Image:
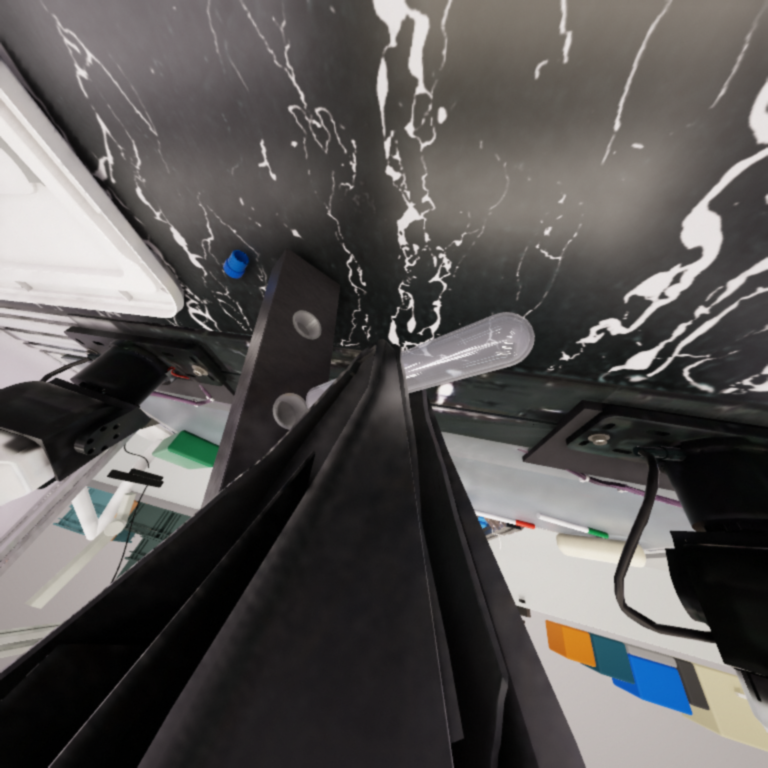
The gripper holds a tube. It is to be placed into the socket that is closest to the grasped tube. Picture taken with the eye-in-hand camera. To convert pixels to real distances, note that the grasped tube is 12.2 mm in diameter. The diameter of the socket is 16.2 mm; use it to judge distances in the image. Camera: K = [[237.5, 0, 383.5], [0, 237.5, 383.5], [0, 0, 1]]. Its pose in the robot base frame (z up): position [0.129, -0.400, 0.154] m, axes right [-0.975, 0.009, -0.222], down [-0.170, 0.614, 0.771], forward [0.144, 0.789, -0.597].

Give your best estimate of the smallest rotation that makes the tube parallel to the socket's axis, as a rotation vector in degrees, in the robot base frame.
[1, -1, 3]
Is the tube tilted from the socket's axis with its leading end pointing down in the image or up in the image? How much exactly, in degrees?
Up, 3°
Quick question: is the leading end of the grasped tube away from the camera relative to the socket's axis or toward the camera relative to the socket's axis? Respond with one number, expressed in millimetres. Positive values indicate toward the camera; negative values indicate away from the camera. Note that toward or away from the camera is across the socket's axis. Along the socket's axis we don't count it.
4.1
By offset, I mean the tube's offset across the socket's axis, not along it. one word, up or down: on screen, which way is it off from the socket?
down
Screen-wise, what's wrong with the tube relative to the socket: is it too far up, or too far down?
It's too far down on the screen.
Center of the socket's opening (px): (291, 411)
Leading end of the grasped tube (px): (319, 401)
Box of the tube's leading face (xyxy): [306, 386, 331, 415]
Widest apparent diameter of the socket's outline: 32 px
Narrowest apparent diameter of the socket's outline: 30 px
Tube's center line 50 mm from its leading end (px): (421, 367)
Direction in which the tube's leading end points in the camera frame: [-0.74, 0.23, 0.63]
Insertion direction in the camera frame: [-0.71, 0.29, 0.64]
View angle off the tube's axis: 35°
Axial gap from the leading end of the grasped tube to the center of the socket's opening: 30.7 mm
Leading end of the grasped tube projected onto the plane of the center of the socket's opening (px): (285, 416)
